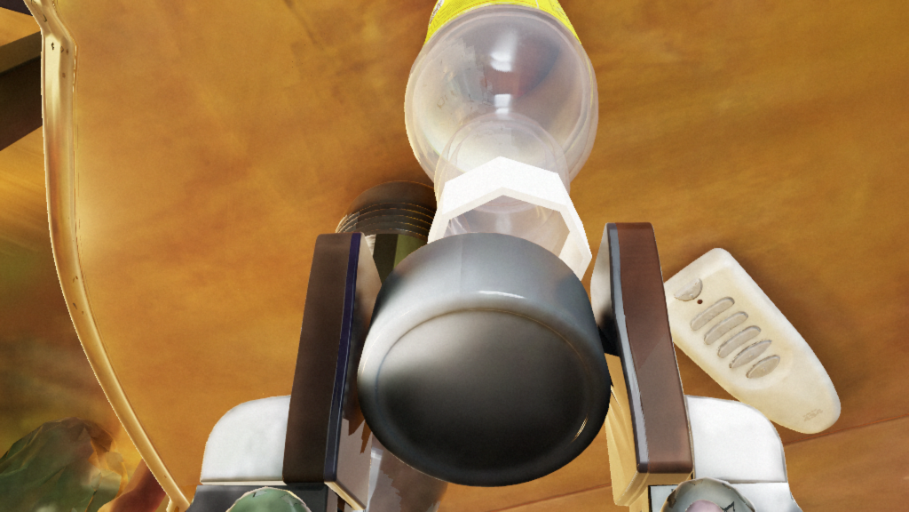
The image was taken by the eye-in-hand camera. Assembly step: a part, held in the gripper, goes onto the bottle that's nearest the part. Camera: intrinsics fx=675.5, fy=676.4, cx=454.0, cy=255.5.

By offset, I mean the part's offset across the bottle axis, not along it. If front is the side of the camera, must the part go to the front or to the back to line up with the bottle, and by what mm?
To the front, 1.8 mm.

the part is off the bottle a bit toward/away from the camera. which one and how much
away, 1.8 mm
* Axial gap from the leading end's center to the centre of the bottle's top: 16.6 mm

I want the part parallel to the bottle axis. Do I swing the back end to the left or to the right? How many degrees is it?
0°

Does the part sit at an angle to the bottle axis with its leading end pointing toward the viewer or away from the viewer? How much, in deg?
0°

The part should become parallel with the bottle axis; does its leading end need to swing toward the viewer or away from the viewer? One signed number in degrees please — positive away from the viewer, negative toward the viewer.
0
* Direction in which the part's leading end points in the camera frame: [0.03, -0.50, 0.87]
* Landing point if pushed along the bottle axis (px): (481, 272)
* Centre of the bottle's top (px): (507, 262)
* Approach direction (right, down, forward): [0.03, -0.50, 0.87]
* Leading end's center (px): (482, 326)
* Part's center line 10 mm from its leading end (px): (482, 366)
